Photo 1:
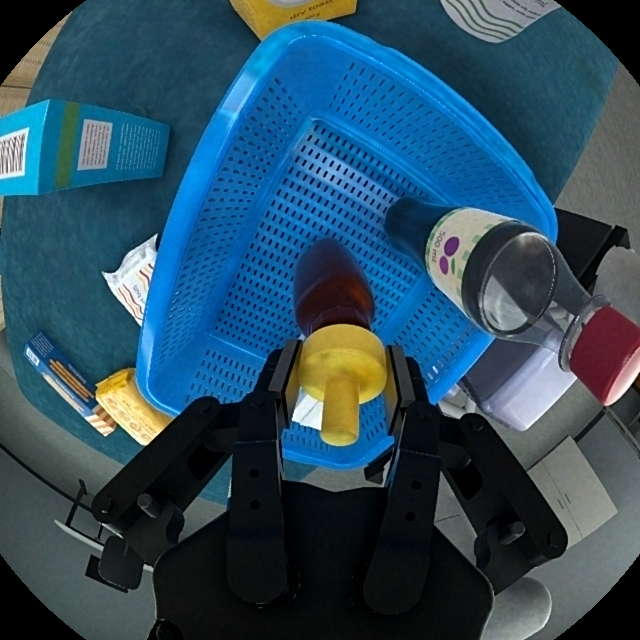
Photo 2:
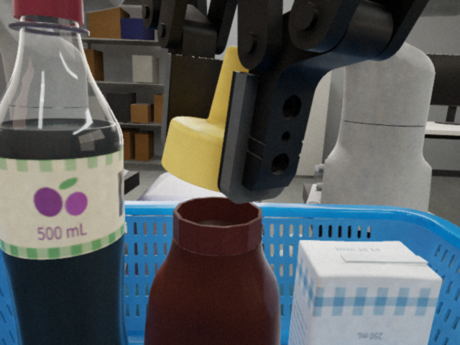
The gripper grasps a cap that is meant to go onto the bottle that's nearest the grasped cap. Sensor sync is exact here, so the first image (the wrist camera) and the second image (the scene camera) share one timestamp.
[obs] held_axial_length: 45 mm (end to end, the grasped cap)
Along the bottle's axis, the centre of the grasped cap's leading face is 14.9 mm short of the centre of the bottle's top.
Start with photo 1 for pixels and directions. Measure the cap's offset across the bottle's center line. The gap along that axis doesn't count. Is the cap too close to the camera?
Yes.
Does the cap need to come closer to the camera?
No.
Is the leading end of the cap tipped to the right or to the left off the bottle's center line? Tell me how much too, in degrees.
10° right
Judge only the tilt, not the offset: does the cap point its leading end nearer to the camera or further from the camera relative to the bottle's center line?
nearer
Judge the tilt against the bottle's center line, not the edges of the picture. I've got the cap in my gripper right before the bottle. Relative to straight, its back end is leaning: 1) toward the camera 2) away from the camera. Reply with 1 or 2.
2
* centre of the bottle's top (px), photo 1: [342, 343]
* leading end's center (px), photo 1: [343, 355]
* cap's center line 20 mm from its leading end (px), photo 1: [341, 388]
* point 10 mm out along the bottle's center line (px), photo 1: [344, 354]
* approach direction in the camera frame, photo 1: [-0.05, -0.48, 0.87]
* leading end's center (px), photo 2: [215, 174]
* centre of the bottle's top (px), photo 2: [218, 210]
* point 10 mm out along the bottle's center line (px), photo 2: [219, 185]
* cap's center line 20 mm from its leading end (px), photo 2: [229, 121]
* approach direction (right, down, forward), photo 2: [-0.04, 0.97, 0.24]
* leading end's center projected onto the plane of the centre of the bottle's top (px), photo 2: [214, 212]
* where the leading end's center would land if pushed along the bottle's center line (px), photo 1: [340, 339]
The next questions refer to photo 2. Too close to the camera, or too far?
Too close.
